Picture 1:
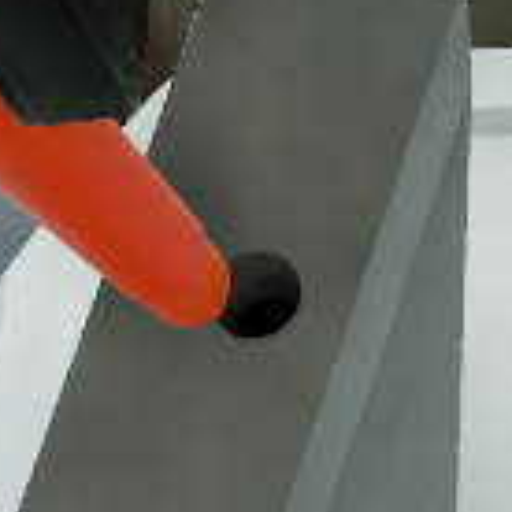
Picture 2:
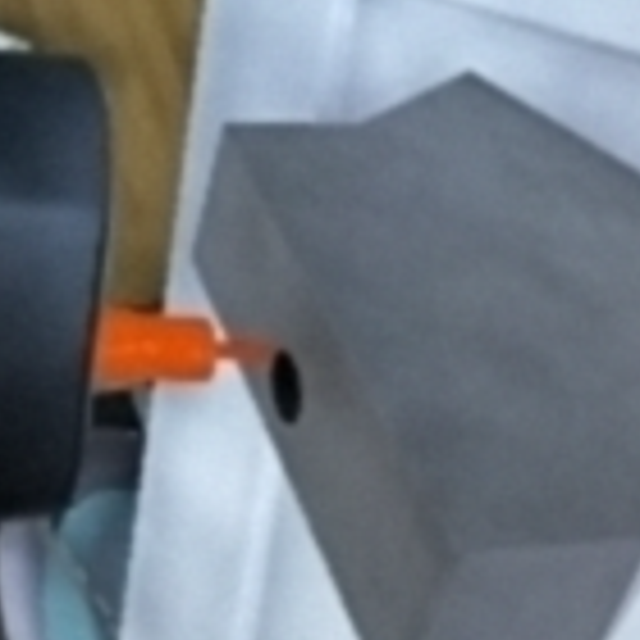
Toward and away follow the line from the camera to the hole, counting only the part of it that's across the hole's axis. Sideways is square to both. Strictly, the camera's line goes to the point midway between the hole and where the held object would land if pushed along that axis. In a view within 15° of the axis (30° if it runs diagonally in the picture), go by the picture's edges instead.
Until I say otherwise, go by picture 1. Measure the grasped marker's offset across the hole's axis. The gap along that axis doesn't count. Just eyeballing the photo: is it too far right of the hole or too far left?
It's too far left.
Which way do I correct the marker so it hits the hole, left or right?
right
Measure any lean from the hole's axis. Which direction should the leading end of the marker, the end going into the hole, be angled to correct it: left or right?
left
